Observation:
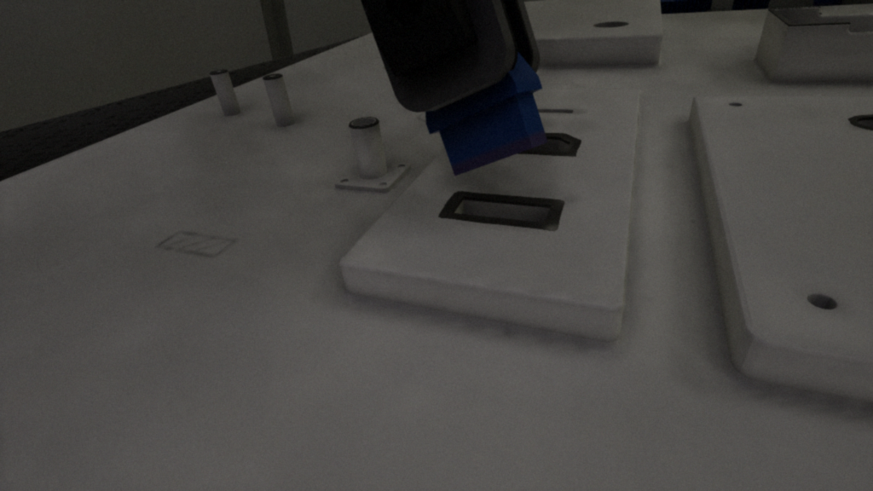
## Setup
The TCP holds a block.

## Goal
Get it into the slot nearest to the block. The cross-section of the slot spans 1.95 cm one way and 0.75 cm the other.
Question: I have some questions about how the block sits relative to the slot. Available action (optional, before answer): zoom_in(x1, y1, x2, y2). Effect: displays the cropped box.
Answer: zoom_in(430, 110, 610, 290)
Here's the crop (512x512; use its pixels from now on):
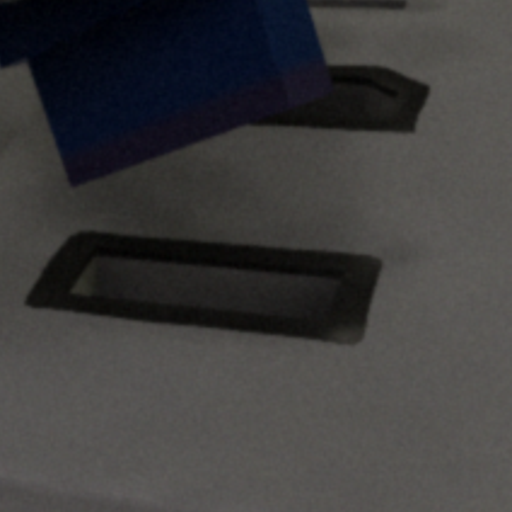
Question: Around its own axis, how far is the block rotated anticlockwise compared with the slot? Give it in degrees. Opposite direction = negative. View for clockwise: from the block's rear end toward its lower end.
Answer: -13
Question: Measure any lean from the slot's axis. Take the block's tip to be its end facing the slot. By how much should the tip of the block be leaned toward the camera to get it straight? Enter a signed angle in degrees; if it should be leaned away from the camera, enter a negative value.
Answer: -23°
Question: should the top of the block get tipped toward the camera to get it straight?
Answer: yes
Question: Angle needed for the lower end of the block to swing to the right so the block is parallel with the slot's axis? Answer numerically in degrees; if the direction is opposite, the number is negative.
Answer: -17
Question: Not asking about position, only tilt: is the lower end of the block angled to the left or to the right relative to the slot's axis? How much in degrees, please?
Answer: 17° right
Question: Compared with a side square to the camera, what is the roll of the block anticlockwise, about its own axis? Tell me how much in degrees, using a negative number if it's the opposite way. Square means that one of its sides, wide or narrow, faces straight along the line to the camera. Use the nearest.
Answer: -31
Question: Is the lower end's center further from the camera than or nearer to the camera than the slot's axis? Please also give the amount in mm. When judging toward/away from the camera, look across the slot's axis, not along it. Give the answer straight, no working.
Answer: 0.0 mm
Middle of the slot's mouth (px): (202, 281)
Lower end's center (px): (197, 142)
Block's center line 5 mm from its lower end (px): (174, 72)
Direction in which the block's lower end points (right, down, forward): [0.34, 0.93, 0.13]
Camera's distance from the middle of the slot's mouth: 9.6 cm
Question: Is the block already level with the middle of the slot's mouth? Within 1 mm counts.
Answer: No
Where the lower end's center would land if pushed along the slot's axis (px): (200, 281)
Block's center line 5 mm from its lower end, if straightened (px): (196, 72)
